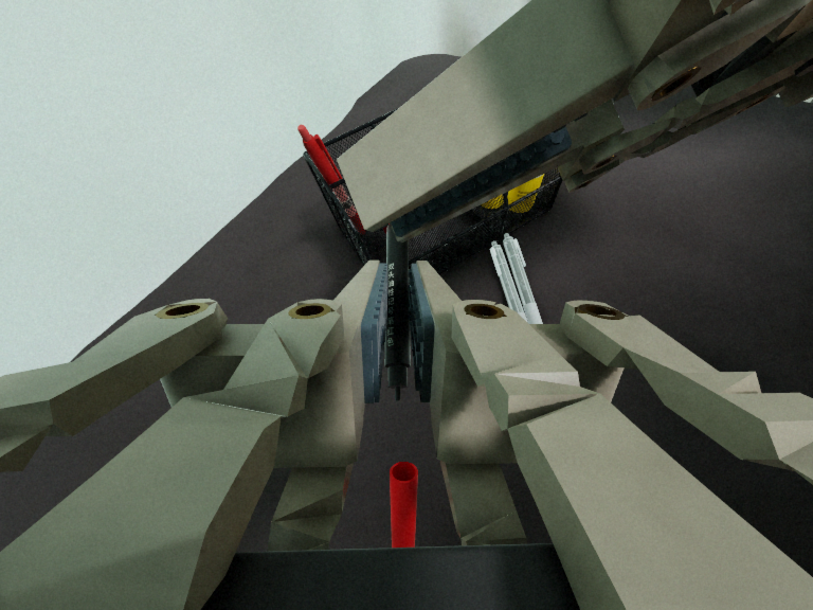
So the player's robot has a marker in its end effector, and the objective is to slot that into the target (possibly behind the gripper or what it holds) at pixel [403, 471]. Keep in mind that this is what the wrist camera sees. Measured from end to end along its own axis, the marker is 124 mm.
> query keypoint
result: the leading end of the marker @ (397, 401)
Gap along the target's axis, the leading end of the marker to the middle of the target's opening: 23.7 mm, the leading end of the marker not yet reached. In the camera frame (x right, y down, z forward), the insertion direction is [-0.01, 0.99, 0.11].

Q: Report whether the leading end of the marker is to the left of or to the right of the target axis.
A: Left
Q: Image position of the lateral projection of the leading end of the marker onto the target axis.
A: (404, 404)
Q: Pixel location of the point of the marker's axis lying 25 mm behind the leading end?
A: (397, 330)
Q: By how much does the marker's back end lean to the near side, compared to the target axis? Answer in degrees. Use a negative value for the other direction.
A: -33
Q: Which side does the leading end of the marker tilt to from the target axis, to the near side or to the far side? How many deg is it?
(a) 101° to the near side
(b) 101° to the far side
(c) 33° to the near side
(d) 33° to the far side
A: c
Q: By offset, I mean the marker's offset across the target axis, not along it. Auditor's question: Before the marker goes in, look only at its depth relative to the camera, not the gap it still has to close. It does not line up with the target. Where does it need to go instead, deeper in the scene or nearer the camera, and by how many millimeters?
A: Nearer the camera, 1.9 mm
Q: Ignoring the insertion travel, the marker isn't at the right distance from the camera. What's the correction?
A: Bring it closer to the camera.
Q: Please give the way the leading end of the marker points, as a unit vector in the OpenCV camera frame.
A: [0.02, 0.89, -0.46]
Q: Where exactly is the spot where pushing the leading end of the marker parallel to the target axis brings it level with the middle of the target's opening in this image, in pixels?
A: (397, 467)
